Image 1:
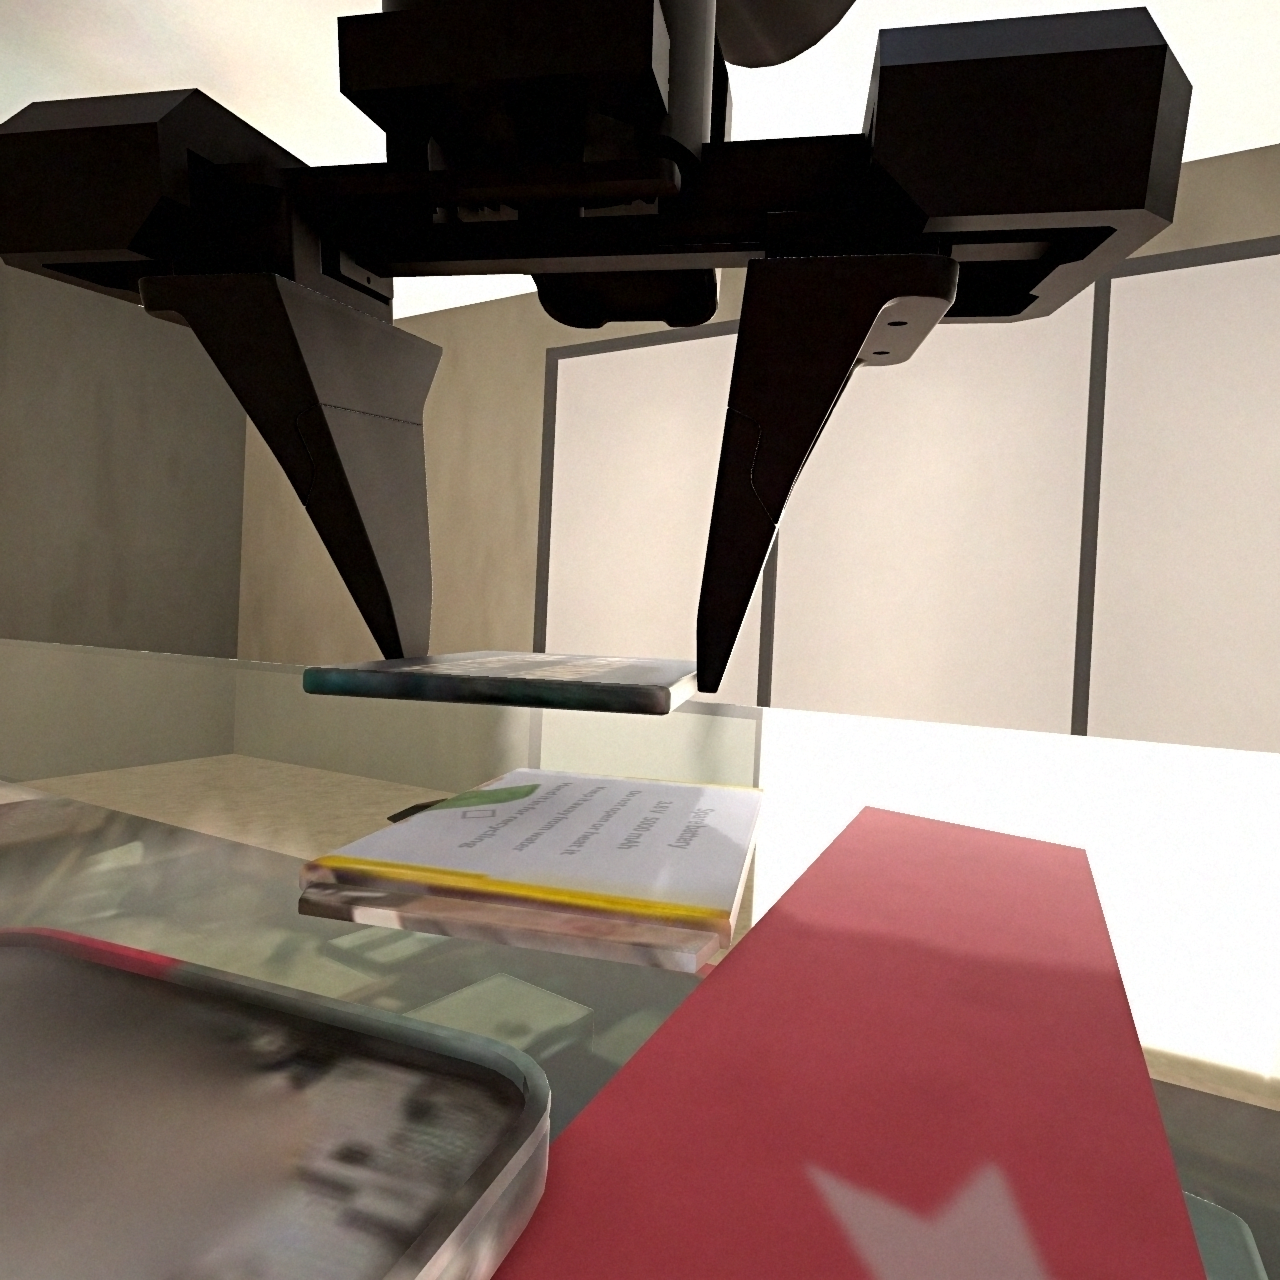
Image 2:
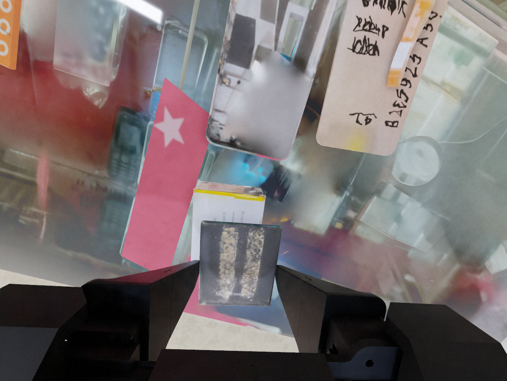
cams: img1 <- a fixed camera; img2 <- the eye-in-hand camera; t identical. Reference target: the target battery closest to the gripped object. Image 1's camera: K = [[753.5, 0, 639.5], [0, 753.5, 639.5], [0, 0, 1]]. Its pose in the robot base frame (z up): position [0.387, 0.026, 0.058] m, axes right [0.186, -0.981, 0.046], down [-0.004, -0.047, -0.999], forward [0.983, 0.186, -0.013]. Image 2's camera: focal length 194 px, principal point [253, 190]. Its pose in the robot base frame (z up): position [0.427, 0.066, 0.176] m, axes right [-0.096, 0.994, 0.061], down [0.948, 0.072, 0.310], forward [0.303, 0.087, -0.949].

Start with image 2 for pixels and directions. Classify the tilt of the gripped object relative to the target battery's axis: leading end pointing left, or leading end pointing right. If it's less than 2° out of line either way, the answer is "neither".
neither

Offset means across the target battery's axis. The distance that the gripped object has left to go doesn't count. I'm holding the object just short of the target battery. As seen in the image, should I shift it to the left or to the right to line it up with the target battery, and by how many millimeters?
To the left, 12.3 mm

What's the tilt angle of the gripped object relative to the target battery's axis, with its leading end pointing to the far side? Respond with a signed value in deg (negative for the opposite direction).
1

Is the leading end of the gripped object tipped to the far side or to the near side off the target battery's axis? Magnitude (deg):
far side, 1°

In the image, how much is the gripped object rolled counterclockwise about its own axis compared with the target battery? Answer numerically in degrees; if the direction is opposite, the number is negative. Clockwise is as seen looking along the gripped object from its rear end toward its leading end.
1

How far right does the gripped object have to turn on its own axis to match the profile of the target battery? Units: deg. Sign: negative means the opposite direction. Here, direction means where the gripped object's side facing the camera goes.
1

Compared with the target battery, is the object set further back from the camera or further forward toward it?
Further back

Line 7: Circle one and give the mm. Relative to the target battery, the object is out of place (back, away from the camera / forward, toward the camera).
Back, away from the camera, 11.4 mm
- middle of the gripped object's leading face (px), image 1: [550, 685]
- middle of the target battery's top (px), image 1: [589, 816]
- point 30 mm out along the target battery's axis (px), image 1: [597, 654]
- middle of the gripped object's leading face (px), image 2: [238, 264]
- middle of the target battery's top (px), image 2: [225, 236]
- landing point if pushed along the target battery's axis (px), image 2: [238, 248]
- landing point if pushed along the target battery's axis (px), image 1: [545, 797]

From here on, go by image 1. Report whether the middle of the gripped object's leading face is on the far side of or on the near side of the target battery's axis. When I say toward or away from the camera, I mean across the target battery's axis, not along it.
far side

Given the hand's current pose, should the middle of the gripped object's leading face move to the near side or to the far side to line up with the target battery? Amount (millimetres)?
near side, 14.3 mm
